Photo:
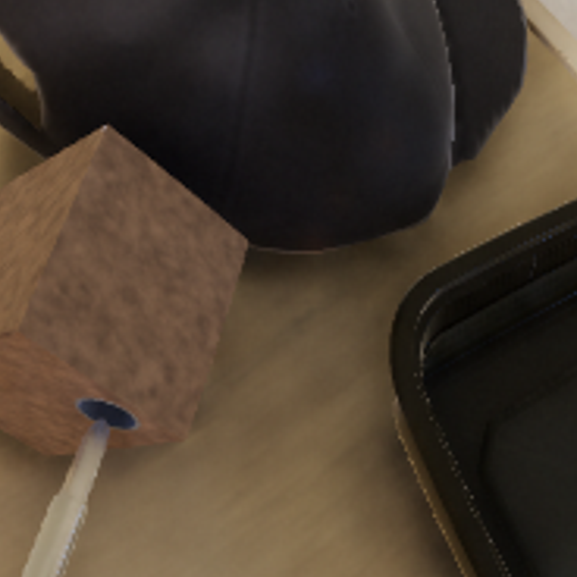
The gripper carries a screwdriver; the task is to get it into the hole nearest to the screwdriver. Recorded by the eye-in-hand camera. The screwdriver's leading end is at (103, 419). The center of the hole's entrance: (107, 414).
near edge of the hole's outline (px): (110, 404)
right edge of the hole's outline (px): (135, 424)

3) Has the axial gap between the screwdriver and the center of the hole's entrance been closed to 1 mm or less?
yes
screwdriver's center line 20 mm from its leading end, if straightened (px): (72, 500)
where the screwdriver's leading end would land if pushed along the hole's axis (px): (104, 416)

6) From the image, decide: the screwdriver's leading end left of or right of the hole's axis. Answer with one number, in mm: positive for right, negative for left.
-0.5

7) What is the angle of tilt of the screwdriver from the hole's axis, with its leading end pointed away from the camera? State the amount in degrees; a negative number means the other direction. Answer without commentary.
8.1

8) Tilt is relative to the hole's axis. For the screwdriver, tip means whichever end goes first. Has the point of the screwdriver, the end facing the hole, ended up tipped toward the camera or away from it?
Away from it
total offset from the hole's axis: 1.7 mm
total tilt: 8.1°
